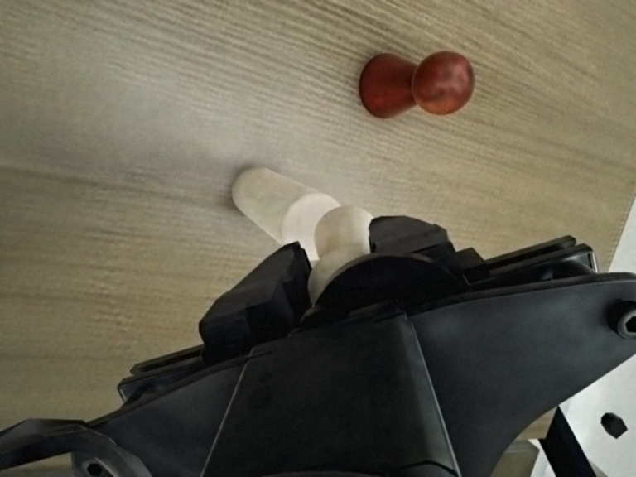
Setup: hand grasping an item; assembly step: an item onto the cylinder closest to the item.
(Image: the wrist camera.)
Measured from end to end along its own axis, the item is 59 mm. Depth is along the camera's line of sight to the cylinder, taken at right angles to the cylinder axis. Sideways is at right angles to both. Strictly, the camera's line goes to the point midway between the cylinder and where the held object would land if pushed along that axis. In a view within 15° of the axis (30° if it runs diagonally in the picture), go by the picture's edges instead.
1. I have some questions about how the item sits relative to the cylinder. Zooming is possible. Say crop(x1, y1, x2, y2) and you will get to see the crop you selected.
crop(230, 110, 450, 330)
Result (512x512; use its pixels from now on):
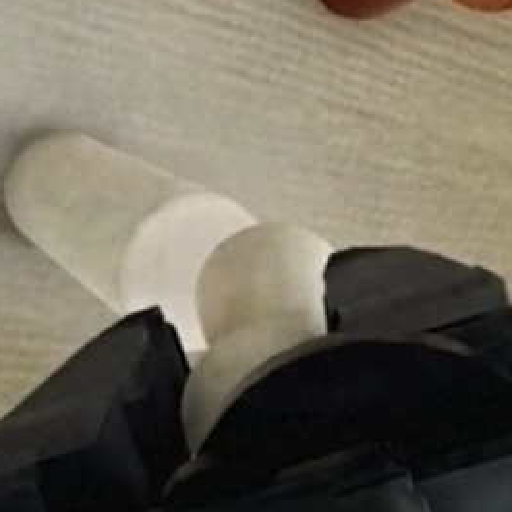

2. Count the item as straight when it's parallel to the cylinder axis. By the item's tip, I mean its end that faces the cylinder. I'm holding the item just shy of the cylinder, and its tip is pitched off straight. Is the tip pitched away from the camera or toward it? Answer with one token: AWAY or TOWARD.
AWAY

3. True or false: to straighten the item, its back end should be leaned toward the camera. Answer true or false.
false

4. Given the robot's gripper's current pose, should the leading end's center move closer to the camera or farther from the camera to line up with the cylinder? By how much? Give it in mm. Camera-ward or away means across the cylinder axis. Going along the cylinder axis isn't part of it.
2 mm farther

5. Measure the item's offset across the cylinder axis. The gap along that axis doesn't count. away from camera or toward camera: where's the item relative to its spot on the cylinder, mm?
toward camera, 2 mm

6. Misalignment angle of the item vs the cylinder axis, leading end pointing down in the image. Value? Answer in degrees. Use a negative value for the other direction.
-14

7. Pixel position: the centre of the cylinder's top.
[199, 275]

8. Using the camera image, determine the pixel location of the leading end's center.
[273, 297]

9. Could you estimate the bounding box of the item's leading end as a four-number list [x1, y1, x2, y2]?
[195, 221, 351, 371]

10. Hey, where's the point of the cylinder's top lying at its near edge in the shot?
[134, 236]

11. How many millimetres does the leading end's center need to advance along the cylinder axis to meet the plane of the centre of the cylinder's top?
29 mm

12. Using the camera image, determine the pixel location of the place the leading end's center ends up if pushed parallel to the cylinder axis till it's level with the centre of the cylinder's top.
[201, 256]

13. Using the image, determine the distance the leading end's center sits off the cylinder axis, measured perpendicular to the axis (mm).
4
